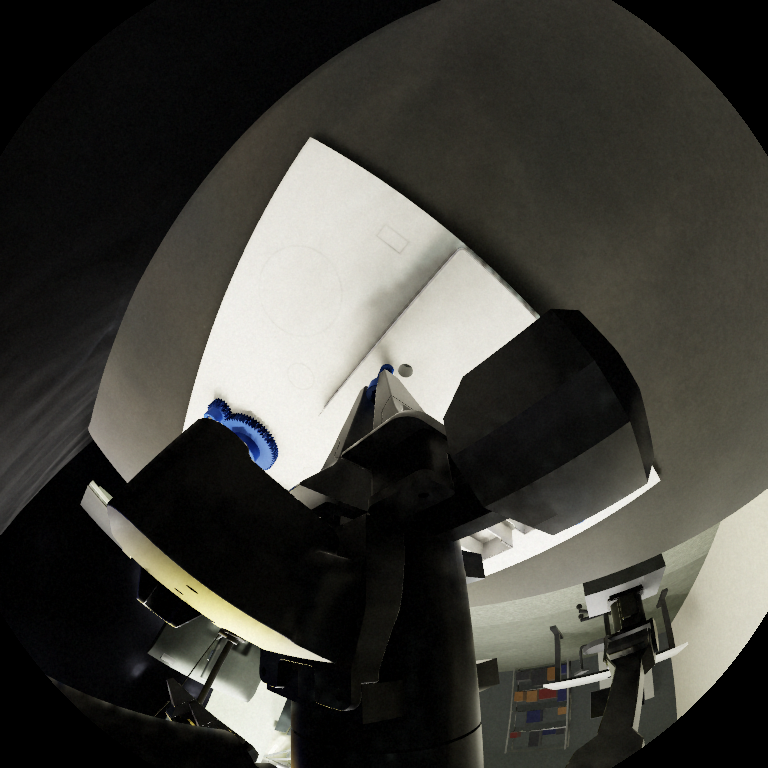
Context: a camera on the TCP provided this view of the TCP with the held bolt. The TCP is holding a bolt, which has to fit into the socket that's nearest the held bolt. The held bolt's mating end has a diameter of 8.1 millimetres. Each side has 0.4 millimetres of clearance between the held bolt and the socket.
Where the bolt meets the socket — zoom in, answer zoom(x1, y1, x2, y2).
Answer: zoom(340, 310, 440, 410)
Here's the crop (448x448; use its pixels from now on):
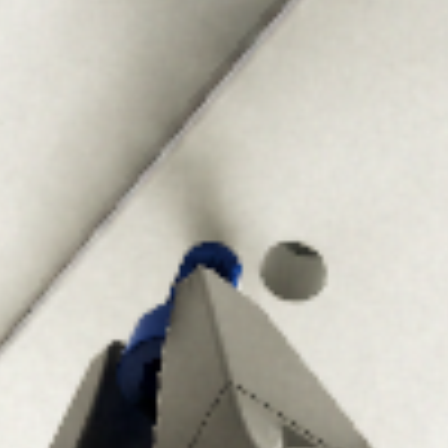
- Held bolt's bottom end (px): (212,267)
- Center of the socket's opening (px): (292,272)
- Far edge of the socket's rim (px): (281,299)
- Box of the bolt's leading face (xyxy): [182, 239, 242, 293]
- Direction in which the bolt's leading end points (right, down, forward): [0.18, -0.51, 0.84]
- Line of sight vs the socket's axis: 28°
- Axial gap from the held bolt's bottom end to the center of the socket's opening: 2.0 mm
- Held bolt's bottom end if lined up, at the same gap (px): (290,278)
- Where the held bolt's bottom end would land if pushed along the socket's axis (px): (215,260)
